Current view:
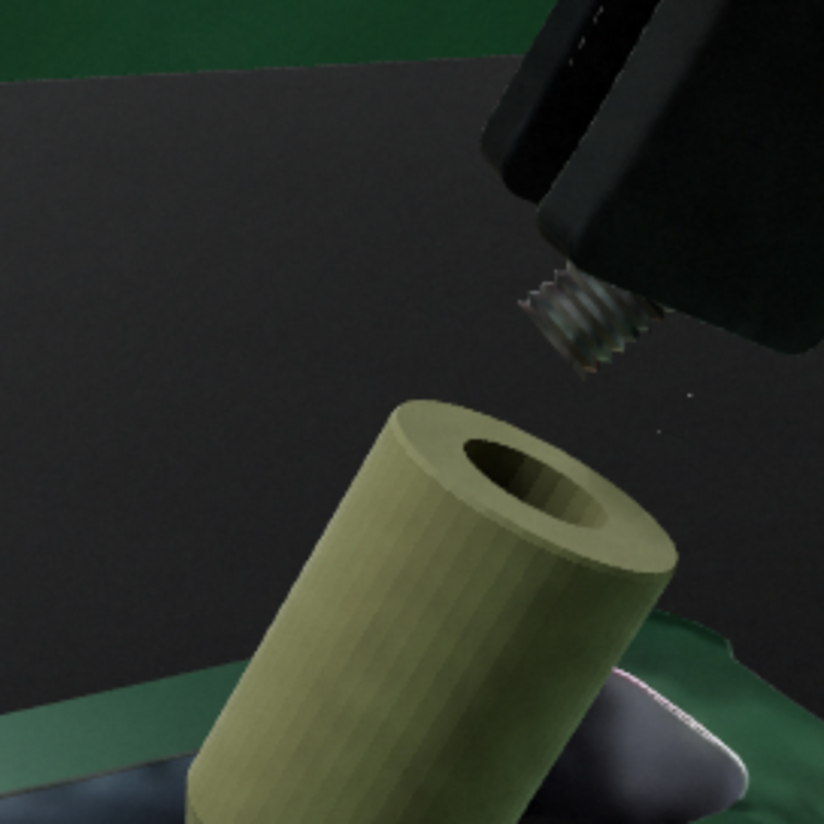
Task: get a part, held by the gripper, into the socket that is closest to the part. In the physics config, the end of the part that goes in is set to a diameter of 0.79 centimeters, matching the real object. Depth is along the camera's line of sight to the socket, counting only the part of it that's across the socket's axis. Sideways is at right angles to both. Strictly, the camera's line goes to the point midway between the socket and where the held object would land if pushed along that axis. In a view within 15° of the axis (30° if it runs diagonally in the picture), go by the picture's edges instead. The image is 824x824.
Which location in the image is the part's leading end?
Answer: (550, 341)

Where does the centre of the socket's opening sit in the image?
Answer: (535, 483)

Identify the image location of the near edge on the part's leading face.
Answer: (553, 345)

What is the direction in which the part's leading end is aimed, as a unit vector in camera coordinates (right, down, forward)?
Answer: [-0.74, 0.63, 0.23]

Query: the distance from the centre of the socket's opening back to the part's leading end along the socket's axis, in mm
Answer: 8.0

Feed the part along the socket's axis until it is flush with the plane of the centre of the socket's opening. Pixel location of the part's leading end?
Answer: (499, 428)

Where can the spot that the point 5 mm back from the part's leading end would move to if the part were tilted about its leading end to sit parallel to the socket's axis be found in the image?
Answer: (583, 285)

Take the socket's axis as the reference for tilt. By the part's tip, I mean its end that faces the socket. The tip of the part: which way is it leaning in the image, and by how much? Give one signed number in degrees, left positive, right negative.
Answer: 21°

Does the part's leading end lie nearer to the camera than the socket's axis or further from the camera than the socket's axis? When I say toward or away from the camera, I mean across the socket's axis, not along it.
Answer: Further

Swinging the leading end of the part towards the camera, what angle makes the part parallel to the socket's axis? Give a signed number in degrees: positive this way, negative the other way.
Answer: -13

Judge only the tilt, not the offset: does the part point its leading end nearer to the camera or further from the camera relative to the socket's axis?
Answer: Nearer

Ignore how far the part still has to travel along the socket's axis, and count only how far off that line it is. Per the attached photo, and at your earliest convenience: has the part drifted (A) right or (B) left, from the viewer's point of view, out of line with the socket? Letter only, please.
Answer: B

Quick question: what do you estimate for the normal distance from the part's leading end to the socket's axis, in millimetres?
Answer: 9.3

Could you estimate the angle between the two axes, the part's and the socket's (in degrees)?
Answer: 25
